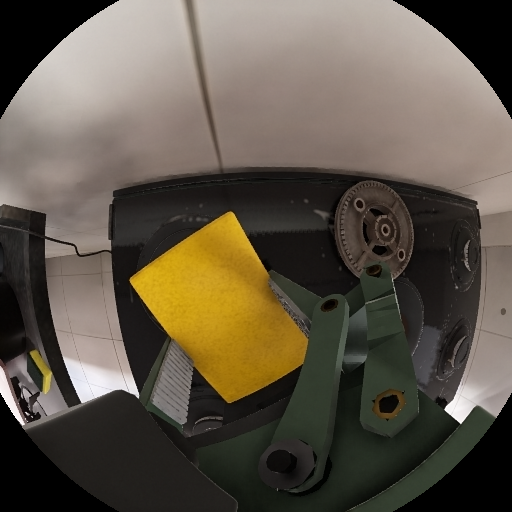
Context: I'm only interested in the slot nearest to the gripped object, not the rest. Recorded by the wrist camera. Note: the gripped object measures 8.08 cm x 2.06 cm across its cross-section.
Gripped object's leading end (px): (270, 375)
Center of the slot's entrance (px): (299, 390)
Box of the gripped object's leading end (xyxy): [228, 342, 319, 405]
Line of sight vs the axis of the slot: 50°
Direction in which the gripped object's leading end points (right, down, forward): [0.52, 0.85, 0.12]
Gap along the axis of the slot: 24.8 mm
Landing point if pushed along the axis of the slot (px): (286, 393)
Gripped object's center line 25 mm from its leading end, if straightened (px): (253, 353)
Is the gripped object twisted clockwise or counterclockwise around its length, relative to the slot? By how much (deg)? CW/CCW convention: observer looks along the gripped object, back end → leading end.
0°
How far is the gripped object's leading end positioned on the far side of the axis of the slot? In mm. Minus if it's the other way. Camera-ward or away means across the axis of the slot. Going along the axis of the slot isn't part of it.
6.8
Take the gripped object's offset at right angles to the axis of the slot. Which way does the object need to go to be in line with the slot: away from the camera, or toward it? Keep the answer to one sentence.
It needs to go toward the camera.
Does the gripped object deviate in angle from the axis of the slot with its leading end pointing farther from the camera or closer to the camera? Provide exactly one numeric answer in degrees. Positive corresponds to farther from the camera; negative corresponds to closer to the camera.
5
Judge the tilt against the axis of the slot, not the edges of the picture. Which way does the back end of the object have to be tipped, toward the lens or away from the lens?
Away from the lens
